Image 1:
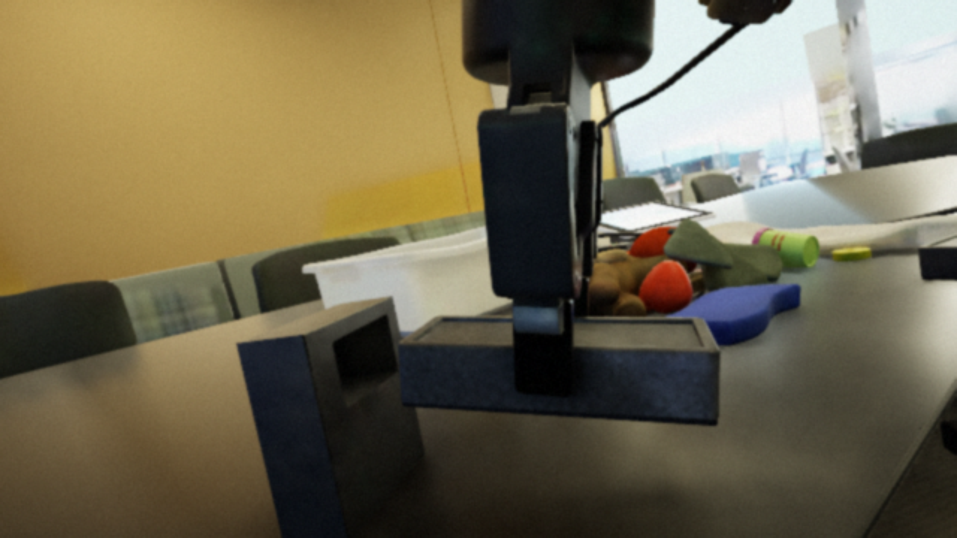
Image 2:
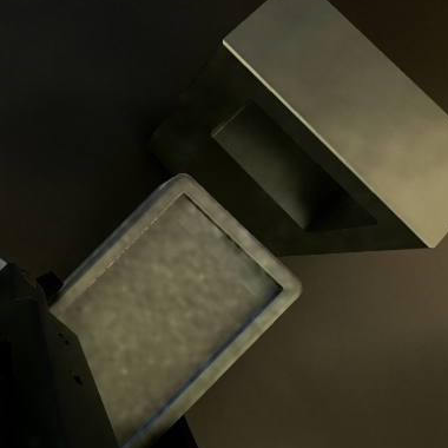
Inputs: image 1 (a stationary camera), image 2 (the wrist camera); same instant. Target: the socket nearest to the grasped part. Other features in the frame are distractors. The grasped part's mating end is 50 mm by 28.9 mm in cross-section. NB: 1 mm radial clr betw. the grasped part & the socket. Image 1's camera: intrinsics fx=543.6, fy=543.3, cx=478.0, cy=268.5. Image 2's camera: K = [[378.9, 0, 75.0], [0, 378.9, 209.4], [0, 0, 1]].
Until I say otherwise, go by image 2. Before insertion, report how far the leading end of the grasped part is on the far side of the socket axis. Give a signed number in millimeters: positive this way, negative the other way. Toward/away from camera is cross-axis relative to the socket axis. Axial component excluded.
+3
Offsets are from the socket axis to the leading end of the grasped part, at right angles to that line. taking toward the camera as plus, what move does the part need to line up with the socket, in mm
+3 mm
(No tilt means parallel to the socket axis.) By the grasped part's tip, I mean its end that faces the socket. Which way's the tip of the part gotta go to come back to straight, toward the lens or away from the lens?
Away
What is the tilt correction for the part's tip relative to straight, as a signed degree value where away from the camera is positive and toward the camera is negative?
+8.4°
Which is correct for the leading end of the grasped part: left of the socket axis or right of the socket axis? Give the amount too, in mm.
0 mm
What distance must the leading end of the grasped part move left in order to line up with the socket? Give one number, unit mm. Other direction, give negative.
0
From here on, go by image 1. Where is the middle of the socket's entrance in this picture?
(368, 357)
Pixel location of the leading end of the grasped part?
(418, 357)
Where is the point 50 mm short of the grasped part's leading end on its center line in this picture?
(525, 361)
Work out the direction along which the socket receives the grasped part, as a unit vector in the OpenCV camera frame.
[-0.93, 0.15, 0.32]
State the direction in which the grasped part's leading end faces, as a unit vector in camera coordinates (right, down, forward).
[-0.96, 0.01, 0.27]
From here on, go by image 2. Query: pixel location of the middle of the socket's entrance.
(282, 172)
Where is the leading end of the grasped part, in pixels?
(227, 226)
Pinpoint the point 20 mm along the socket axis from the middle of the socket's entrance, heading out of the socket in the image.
(243, 212)
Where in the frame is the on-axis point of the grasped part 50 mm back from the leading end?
(120, 334)
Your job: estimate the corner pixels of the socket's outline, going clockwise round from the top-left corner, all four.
(208, 133), (251, 96), (379, 224), (308, 234)
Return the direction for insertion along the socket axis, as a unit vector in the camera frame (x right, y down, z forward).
[0.73, -0.66, 0.16]
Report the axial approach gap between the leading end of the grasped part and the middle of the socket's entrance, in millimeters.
26 mm
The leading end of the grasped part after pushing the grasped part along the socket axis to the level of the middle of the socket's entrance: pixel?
(278, 175)
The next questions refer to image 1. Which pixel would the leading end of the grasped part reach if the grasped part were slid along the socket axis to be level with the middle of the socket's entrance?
(370, 362)
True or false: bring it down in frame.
False
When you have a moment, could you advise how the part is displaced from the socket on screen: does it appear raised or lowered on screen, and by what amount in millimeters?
Lowered, 3 mm
